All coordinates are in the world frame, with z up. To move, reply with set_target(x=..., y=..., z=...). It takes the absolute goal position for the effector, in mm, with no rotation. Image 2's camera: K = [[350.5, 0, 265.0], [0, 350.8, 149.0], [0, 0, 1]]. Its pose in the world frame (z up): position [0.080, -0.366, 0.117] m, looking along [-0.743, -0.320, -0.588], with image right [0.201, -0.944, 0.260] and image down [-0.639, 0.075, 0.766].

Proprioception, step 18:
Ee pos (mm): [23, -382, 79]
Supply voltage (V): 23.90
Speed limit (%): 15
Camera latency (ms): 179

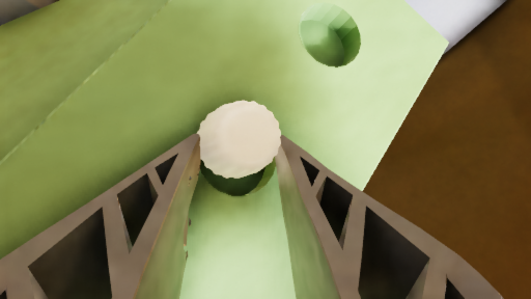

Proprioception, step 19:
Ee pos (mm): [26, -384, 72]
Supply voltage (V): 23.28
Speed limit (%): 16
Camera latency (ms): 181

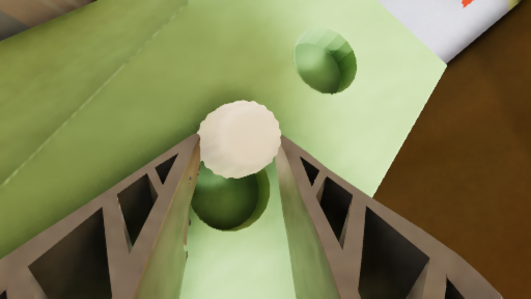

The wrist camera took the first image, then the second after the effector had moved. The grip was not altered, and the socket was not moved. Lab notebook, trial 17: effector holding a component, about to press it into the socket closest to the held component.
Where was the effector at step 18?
[23, -382, 79]

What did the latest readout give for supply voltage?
23.28 V

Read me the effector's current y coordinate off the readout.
-384
